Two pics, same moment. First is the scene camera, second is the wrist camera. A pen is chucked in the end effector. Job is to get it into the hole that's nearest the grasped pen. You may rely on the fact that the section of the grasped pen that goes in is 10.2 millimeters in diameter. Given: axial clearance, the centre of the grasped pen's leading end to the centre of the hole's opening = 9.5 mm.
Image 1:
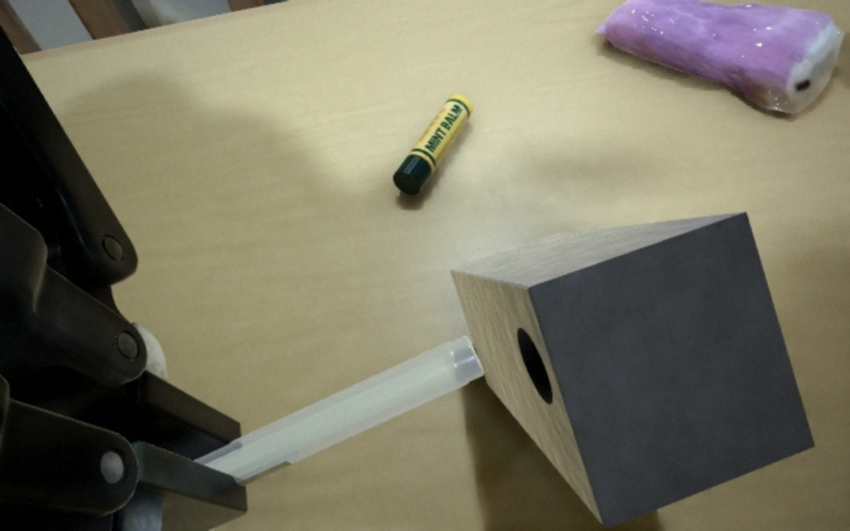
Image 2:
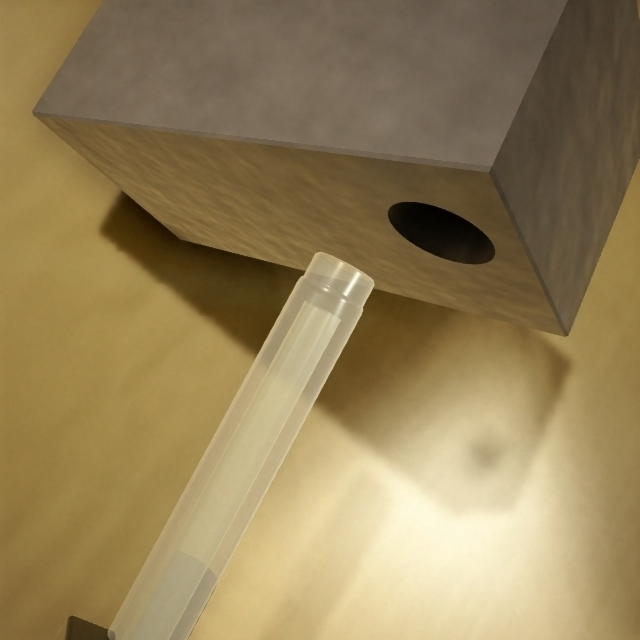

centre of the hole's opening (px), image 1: (533, 365)
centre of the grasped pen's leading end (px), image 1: (475, 354)
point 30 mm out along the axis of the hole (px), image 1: (394, 415)
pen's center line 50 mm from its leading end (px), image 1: (278, 444)
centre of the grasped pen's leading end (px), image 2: (346, 267)
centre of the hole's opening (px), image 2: (440, 234)
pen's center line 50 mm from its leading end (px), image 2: (176, 580)
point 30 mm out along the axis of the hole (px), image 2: (350, 427)
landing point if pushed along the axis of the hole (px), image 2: (373, 211)
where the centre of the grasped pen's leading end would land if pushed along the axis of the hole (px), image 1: (515, 340)
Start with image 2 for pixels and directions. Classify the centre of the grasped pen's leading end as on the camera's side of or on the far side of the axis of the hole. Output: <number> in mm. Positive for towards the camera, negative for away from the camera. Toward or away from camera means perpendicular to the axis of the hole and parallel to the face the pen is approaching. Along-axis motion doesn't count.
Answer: -2.5
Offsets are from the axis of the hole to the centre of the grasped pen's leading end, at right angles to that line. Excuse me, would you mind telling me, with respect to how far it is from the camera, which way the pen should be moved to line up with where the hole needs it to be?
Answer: Nearer the camera
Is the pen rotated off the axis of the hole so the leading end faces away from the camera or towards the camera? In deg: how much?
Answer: towards, 10°
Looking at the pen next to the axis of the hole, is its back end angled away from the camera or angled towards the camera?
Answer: away
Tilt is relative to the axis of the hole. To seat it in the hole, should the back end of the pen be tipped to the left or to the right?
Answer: right
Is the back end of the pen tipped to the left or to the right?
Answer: left
